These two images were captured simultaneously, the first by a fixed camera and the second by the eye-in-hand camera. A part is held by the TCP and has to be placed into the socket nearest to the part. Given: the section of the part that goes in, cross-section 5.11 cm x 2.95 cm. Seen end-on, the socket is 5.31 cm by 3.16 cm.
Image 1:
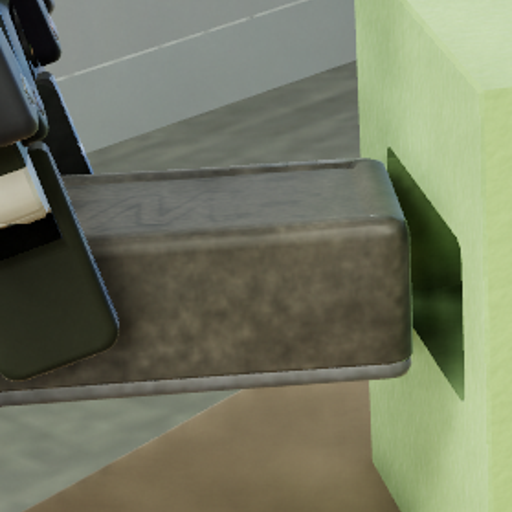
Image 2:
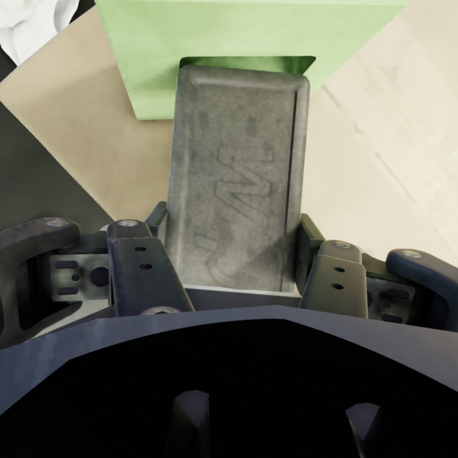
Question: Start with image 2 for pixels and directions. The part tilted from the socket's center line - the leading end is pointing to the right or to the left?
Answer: right
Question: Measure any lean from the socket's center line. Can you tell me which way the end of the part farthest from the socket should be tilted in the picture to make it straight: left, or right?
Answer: Right
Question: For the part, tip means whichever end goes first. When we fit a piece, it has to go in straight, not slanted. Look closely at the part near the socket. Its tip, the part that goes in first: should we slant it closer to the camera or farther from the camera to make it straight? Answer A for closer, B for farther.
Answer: A
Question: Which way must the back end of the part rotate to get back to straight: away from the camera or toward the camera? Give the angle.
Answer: Away from the camera, 2°
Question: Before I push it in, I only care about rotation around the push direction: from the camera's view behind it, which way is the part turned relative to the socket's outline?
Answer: Counterclockwise
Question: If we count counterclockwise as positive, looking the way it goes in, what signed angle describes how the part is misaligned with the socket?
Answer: 7°
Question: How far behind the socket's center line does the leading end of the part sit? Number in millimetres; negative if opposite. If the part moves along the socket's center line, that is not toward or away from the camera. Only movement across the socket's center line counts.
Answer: -2
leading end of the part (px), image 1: [401, 263]
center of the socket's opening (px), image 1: [424, 270]
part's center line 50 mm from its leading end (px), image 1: [127, 281]
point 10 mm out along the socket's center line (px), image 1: [371, 277]
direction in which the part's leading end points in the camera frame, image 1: [0.99, -0.06, 0.10]
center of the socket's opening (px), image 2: [243, 73]
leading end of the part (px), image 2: [243, 82]
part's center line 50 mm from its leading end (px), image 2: [233, 203]
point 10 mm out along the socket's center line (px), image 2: [245, 98]
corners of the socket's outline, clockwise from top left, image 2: [179, 56], [319, 55], [292, 86], [178, 89]
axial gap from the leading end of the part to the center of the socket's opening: 4 mm
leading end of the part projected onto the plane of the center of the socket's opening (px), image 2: [242, 72]
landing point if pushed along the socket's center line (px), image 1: [423, 260]
